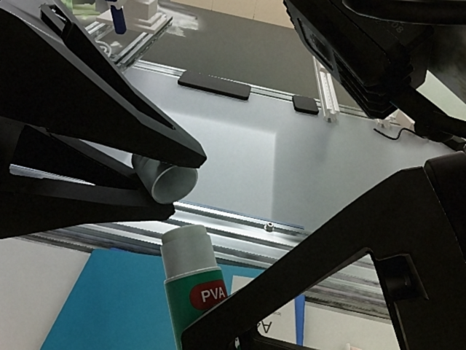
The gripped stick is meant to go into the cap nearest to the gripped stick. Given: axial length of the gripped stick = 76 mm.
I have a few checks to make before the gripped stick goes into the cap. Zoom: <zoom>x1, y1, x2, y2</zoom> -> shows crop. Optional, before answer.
<zoom>60, 130, 280, 350</zoom>
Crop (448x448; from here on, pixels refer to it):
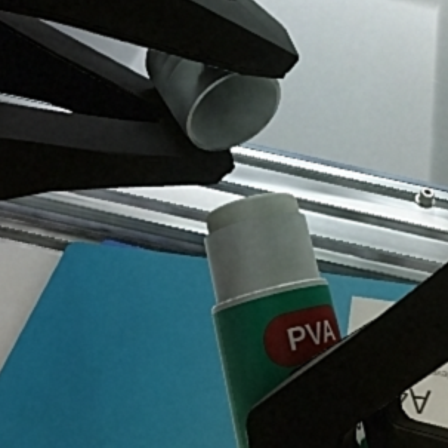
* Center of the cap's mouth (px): [235, 111]
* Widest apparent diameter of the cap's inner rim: 96 px
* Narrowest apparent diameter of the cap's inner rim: 62 px
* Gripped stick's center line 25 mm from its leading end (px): [283, 355]
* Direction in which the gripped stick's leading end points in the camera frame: [-0.25, -0.92, 0.31]
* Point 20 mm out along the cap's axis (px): [287, 183]
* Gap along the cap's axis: 19.0 mm
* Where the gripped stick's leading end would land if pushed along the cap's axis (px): [203, 134]
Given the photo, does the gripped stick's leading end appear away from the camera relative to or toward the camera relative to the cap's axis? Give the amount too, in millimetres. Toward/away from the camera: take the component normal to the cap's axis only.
Away, 0.3 mm
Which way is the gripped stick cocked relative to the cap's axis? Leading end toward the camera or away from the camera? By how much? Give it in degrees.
Toward, 21°
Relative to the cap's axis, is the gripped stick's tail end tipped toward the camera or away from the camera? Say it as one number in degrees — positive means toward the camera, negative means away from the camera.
-21
